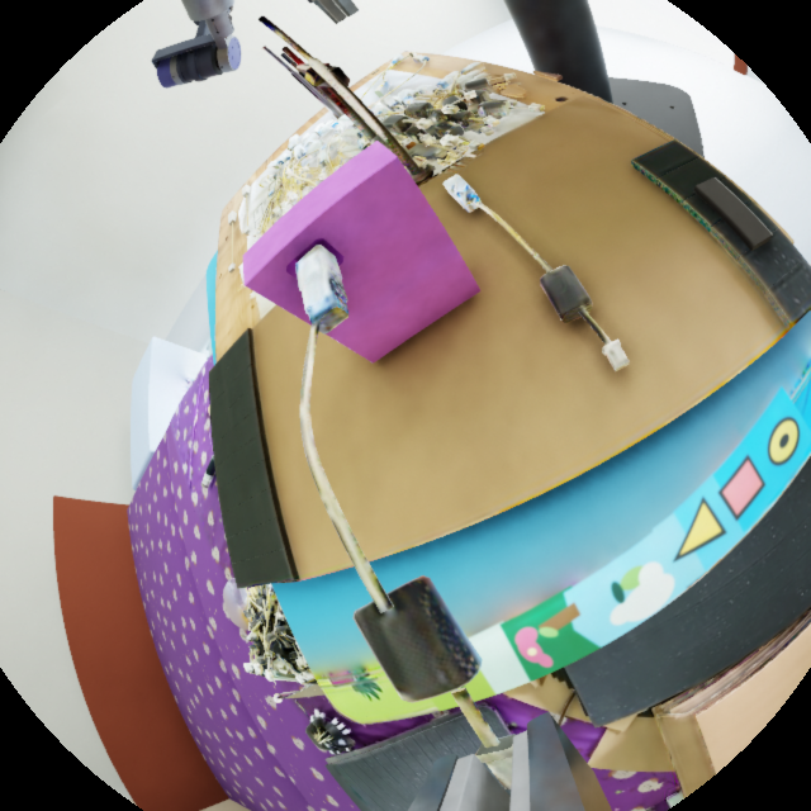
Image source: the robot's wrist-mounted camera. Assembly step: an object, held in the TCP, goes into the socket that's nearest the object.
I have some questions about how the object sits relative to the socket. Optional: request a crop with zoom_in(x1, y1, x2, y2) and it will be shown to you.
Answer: zoom_in(230, 200, 390, 360)
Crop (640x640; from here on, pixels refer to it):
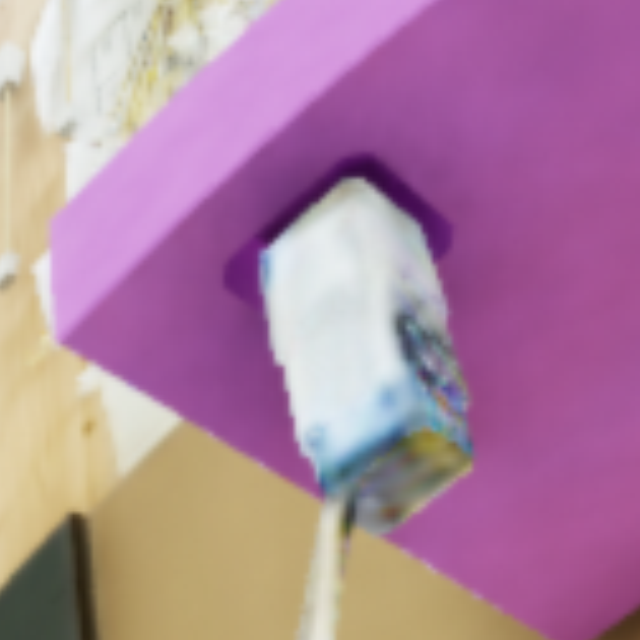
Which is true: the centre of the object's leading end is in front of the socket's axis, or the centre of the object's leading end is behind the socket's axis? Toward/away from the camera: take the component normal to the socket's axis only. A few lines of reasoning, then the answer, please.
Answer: Leading end at (337, 241), socket at (339, 255)
Gap along the axis ≈ 5.8 mm
Pushed straight in, it lands at (325, 204)
Its miss has a component of 52.0 px toward the viewer
Scale that way ≈ 9.08 px/mm
Offset = 52.0 / 9.08 = 5.7 mm
Answer: in front
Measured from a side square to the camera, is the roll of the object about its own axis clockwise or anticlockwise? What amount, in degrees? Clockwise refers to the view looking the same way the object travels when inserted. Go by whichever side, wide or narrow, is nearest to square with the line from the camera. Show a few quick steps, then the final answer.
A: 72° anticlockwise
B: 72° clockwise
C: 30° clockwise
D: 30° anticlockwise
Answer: Across its leading end, its midline runs from (288, 285) to (388, 195)
Square to the camera, that would run from (270, 262) to (404, 220)
So it's rolled about 30° anticlockwise
Answer: D
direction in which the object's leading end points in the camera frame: [-0.34, -0.82, 0.45]
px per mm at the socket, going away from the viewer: 8.8
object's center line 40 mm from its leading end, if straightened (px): (456, 594)
